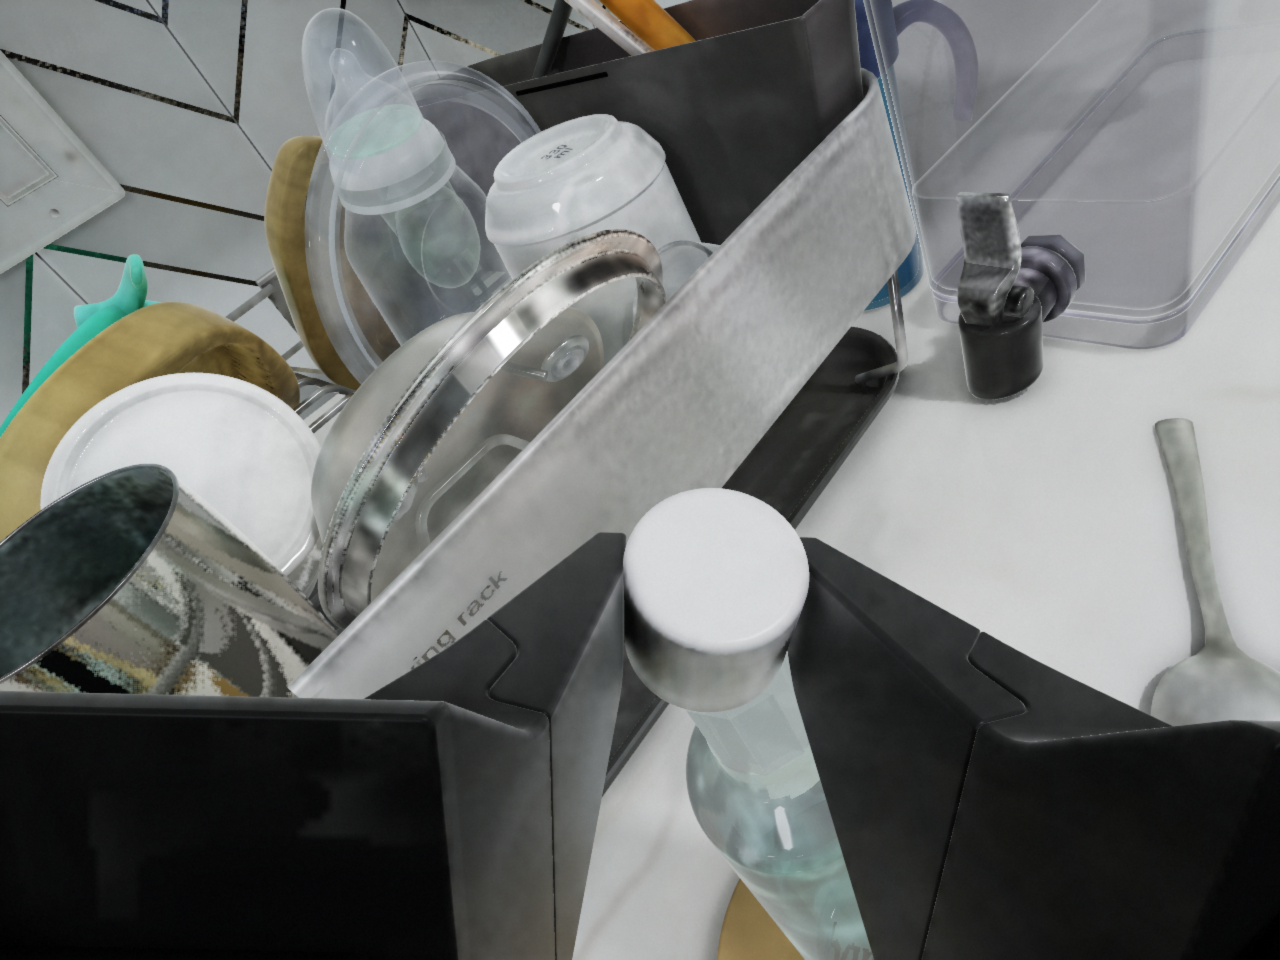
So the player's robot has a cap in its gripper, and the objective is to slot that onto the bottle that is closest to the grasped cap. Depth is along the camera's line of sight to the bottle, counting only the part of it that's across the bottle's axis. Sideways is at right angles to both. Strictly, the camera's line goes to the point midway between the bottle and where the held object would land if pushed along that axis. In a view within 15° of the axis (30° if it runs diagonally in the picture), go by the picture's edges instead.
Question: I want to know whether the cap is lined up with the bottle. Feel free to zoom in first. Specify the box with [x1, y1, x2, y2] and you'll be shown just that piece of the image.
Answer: [540, 480, 840, 780]
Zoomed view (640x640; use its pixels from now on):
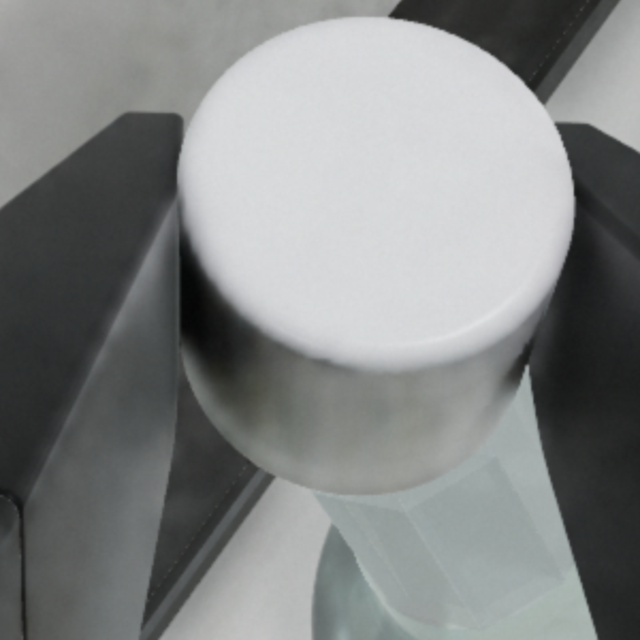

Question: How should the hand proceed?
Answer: Swing the cap's top 15.4° left and 21.5° farther from the camera, pivoting on its leading end. Then slide it straight on.
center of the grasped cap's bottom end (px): [351, 326]
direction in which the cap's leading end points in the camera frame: [0.00, 0.57, 0.82]
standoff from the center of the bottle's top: 7.7 mm
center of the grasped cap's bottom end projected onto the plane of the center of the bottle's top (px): [388, 389]
